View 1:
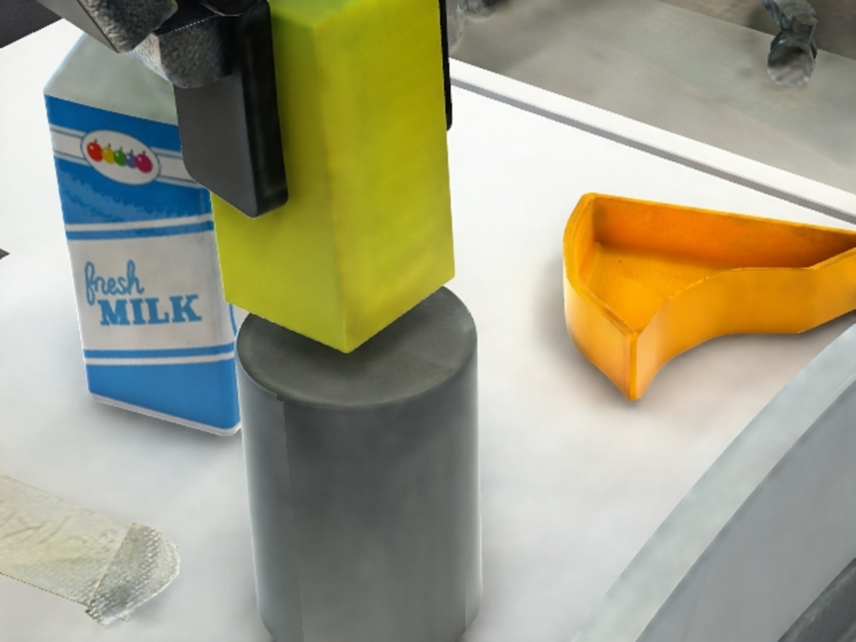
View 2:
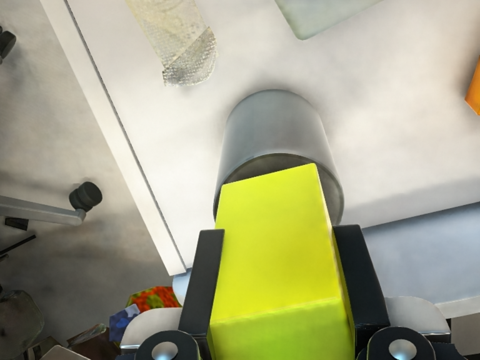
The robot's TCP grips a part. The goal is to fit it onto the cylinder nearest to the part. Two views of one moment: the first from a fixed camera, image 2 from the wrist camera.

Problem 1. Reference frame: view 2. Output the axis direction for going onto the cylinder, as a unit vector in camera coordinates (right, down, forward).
[0.03, -0.48, 0.88]

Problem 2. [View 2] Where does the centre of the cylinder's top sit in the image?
[278, 209]

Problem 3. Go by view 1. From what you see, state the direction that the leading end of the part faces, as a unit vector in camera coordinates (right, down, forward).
[0.06, 0.83, 0.55]

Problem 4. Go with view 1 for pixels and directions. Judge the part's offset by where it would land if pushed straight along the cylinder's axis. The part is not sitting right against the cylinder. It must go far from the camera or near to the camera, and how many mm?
Near to the camera, by 3.1 mm.

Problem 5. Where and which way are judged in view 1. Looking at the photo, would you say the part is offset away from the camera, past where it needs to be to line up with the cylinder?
Yes

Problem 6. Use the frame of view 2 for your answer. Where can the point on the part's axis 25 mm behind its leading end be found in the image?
[281, 260]

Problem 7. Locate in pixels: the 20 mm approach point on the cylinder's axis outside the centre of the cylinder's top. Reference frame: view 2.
[281, 245]

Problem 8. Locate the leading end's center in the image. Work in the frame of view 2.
[279, 212]

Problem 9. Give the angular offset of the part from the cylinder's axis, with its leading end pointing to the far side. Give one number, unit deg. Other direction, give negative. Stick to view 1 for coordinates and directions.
-1

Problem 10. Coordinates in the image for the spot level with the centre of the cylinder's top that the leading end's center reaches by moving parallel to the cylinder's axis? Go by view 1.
[342, 325]

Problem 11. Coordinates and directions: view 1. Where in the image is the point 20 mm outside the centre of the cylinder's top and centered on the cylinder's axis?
[348, 238]

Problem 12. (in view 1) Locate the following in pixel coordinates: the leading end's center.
[340, 290]

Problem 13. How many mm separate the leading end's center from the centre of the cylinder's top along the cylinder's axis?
7.6 mm

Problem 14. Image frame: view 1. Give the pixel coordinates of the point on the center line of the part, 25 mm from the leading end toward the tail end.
[328, 166]

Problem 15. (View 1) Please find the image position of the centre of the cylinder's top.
[354, 335]

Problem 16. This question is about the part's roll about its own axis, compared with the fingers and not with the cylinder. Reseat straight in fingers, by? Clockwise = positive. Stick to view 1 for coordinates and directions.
+11°

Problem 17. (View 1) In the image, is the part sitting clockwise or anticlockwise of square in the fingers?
anticlockwise

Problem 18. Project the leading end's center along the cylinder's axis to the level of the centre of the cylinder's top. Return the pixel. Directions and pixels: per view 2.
[278, 200]

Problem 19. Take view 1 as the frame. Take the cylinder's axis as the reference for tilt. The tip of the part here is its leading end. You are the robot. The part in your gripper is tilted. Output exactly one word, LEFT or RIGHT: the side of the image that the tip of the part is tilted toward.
RIGHT

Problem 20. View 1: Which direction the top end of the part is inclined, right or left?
It is inclined to the left.

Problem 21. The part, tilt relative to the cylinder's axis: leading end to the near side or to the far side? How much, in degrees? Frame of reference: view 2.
1° to the far side

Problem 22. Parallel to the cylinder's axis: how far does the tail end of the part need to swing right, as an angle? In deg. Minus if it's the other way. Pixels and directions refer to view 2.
1
